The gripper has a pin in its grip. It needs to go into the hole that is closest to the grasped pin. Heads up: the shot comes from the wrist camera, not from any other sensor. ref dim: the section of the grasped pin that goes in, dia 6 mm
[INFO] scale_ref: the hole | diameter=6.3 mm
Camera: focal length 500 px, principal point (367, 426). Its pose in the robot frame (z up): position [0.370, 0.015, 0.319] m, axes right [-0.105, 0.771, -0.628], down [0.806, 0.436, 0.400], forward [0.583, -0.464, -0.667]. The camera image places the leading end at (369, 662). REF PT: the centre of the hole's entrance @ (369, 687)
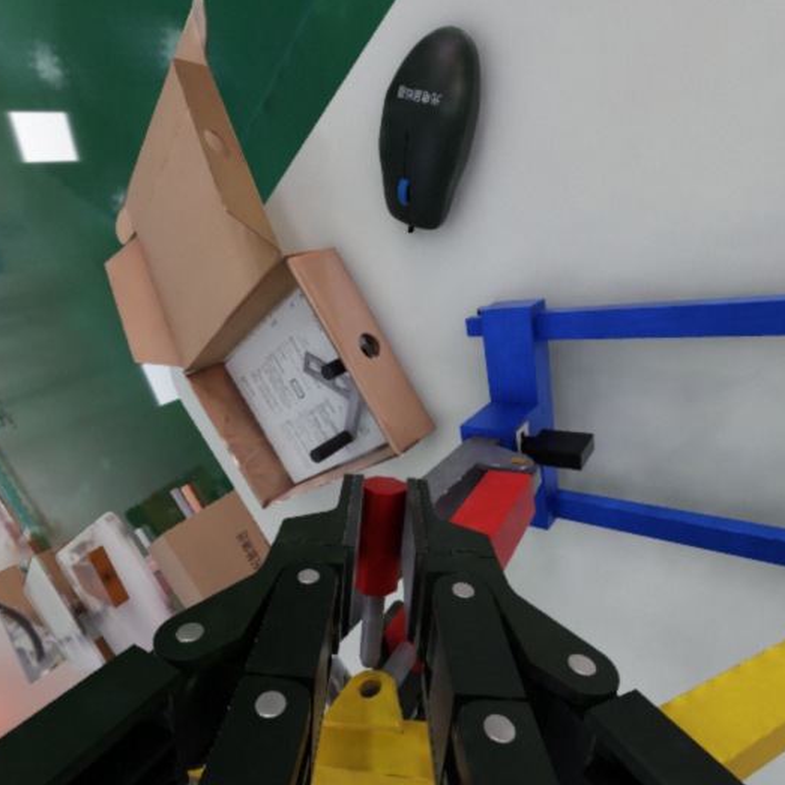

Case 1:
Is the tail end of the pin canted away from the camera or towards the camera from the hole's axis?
away
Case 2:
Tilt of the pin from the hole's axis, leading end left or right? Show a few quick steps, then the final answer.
Leading end at (369, 662)
50 mm back along its center line: (382, 505)
If it were straight, that would be at (333, 515)
The difference has a component of 50.5 px right
At about 3.81 px/mm, that's 50.5 / 3.81 = 13.3 mm
Its tail end leans asin(13.3 / 50) = 15° that way, so its leading end points left
Answer: left
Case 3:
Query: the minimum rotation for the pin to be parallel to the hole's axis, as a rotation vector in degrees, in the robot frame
[-5, 12, 8]
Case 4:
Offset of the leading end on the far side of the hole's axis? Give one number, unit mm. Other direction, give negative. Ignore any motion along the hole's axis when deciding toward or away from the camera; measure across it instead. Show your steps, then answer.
Leading end at (369, 662), hole at (369, 687)
Gap along the axis ≈ 11.5 mm
Pushed straight in, it lands at (376, 692)
Its miss has a component of 6.6 px towards the camera
Scale that way ≈ 2.72 px/mm
Offset = 6.6 / 2.72 = 2.4 mm
Answer: -2.4
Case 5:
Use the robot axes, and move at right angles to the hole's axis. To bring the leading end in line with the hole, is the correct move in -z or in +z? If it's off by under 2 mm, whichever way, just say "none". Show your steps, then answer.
Move right ≈ -1.7 mm, along [-0.22, 0.59, -0.78]
Move away from the camera ≈ 2.4 mm, along [0.31, -0.71, -0.63]
z: -1.7 × -0.78 + 2.4 × -0.63 = -0.2 mm
Answer: none
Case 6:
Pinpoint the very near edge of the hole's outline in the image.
(371, 696)
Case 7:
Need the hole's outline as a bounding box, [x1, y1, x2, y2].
[358, 678, 379, 696]
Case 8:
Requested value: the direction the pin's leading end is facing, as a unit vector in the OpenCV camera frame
[-0.07, 0.96, 0.26]
